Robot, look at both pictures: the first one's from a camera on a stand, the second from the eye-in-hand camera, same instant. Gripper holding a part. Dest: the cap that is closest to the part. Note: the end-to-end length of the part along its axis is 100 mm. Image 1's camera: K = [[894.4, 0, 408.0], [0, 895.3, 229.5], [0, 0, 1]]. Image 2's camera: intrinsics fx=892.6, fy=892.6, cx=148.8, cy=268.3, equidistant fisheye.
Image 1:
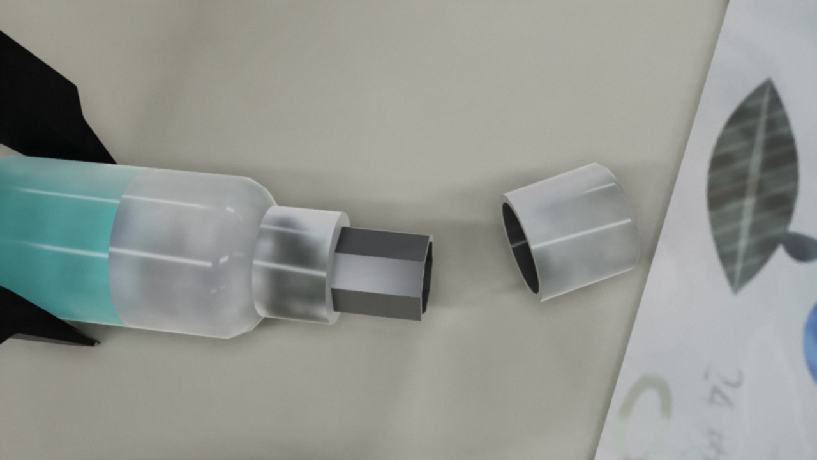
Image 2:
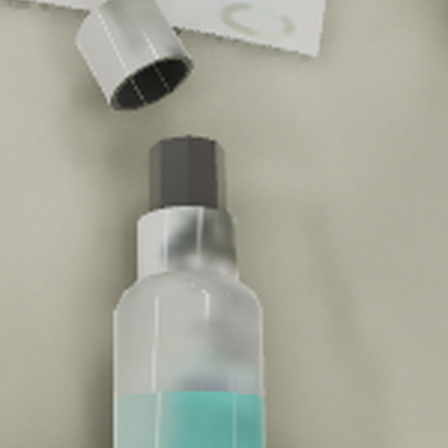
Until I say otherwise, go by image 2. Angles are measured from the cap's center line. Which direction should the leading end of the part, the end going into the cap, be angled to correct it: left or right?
left
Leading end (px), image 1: [427, 277]
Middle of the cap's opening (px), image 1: [520, 248]
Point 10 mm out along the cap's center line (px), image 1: [477, 262]
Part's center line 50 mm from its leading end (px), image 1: [208, 254]
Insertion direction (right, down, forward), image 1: [0.94, -0.33, 0.07]
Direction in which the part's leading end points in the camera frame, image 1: [0.99, 0.10, -0.13]
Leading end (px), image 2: [186, 150]
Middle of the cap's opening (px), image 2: [152, 84]
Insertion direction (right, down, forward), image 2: [-0.45, -0.86, 0.24]
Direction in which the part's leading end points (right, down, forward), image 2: [0.00, -0.97, 0.26]
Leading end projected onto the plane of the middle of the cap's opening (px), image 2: [149, 85]
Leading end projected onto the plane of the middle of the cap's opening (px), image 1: [518, 245]
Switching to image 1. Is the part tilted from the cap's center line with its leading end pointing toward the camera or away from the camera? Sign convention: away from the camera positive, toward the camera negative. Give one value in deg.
-10.5
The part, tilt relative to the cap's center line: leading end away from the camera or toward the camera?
Toward
